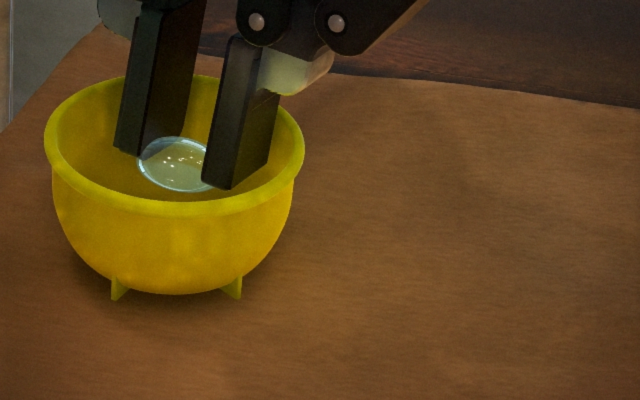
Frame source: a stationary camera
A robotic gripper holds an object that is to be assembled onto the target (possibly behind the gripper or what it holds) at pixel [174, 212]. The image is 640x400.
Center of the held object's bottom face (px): (178, 175)
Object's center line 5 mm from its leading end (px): (182, 157)
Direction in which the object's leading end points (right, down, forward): [-0.20, 0.87, 0.46]
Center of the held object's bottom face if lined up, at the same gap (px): (176, 177)
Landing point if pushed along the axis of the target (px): (176, 210)

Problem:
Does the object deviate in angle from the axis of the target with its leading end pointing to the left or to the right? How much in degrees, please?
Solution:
7° left

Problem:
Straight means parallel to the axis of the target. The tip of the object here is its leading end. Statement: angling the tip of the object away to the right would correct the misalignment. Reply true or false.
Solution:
true

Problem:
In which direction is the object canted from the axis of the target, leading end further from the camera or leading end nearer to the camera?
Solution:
Nearer
